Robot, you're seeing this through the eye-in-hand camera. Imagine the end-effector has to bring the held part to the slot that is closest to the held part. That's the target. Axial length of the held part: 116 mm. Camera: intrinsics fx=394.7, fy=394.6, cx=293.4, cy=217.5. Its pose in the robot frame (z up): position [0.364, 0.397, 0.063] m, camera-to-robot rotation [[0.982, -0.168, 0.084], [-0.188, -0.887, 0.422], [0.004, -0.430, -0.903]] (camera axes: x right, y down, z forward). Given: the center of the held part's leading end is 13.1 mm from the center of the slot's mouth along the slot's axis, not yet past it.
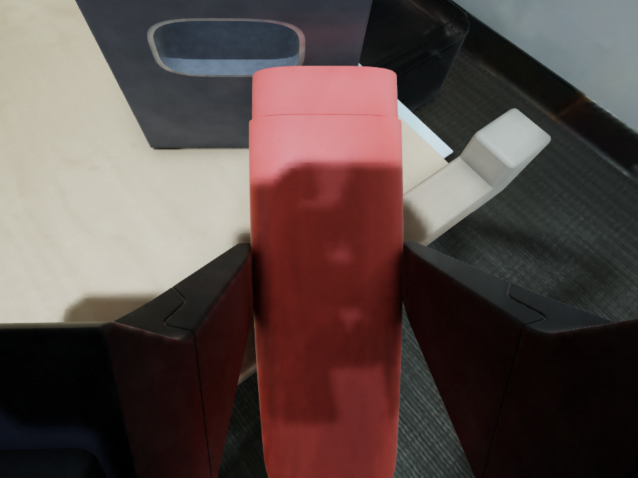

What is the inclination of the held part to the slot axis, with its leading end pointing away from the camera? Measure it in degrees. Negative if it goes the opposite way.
-20

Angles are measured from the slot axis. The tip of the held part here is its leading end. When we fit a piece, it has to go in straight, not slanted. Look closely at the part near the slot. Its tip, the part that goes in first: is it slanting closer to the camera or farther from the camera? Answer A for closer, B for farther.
A

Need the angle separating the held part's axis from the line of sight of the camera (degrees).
65°

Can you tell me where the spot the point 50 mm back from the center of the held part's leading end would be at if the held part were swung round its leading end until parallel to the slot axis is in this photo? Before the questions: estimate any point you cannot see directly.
(334, 240)

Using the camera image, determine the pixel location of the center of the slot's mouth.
(228, 50)

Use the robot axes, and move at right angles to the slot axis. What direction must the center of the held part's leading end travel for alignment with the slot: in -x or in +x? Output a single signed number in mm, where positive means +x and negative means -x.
-28

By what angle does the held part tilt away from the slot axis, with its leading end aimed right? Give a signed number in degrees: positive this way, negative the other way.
0

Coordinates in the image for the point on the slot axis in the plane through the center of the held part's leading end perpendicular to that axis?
(226, 82)

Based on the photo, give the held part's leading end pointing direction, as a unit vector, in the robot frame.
[0.17, 0.92, 0.34]

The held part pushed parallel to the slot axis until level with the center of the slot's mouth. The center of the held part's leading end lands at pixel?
(321, 47)

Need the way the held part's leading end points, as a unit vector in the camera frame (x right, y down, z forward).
[0.00, -1.00, 0.09]

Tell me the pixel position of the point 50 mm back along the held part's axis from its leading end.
(325, 254)

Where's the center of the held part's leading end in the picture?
(323, 80)

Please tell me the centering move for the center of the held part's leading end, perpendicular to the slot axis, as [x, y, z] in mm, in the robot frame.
[-27.7, 4.7, -0.6]

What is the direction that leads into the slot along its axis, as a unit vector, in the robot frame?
[0.17, 0.99, 0.00]

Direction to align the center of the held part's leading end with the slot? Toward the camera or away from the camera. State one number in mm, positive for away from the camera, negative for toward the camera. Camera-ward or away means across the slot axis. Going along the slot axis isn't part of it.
+2

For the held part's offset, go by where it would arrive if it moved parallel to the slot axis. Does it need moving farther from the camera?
Yes.
